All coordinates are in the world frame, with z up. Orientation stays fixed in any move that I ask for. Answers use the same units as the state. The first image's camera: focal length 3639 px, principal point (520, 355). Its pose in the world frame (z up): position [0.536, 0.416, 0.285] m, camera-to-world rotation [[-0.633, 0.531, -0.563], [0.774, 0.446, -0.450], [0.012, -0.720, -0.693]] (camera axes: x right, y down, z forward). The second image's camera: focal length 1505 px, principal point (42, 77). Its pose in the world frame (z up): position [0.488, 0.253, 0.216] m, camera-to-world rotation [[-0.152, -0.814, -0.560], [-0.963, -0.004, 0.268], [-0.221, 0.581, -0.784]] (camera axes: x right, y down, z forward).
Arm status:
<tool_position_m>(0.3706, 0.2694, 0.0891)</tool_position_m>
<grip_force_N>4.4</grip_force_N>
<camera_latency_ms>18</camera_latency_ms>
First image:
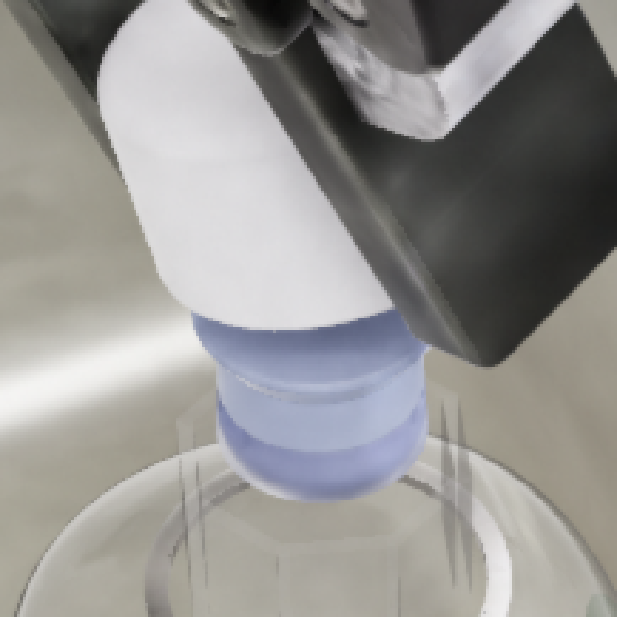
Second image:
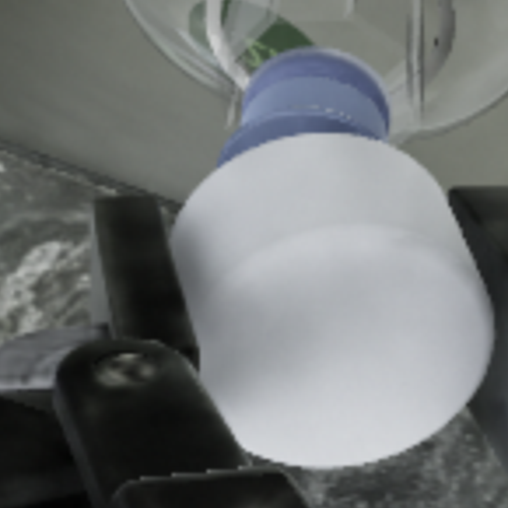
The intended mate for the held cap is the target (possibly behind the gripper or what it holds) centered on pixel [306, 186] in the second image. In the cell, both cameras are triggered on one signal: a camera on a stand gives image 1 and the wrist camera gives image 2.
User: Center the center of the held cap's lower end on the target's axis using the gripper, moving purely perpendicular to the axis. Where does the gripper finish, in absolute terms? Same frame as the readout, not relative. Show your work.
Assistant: Now at (0.3706, 0.2694, 0.0891)
Move by (0.0044, 0.0006, 0.0000)
x: 0.3706 + 0.0044 = 0.3750
y: 0.2694 + 0.0006 = 0.2700
z: 0.0891 + 0.0000 = 0.0891
Answer: (0.3750, 0.2700, 0.0891)
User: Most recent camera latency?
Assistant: 18 ms
